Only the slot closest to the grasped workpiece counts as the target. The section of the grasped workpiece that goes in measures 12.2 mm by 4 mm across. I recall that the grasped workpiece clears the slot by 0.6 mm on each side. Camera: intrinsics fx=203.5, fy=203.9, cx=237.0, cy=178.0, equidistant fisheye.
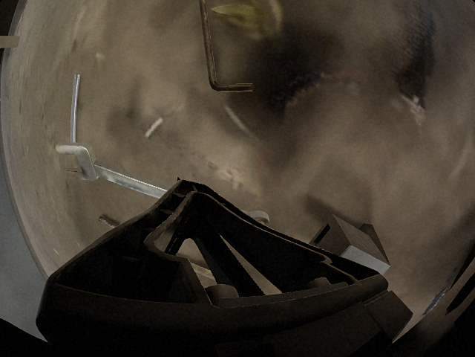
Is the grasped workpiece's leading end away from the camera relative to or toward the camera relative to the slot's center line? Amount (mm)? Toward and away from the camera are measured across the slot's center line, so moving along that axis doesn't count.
1.0 mm away
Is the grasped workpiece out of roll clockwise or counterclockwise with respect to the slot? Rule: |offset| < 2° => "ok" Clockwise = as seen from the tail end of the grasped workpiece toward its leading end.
clockwise
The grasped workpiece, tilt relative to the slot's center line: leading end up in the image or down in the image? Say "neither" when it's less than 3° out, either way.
up
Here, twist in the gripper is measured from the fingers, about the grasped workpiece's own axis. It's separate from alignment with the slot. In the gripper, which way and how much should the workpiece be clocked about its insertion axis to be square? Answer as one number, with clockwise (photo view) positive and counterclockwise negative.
-16°
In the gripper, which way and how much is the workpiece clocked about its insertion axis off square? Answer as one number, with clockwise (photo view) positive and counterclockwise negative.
16°
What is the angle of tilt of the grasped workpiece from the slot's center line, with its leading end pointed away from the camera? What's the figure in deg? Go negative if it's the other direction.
14
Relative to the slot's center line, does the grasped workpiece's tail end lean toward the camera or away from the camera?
toward
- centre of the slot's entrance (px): [321, 235]
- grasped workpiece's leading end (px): [267, 224]
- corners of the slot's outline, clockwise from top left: [327, 223], [330, 228], [315, 246], [313, 241]
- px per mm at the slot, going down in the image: 1.9
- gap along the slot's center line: 29.8 mm
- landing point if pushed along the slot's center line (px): [313, 248]
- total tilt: 17°
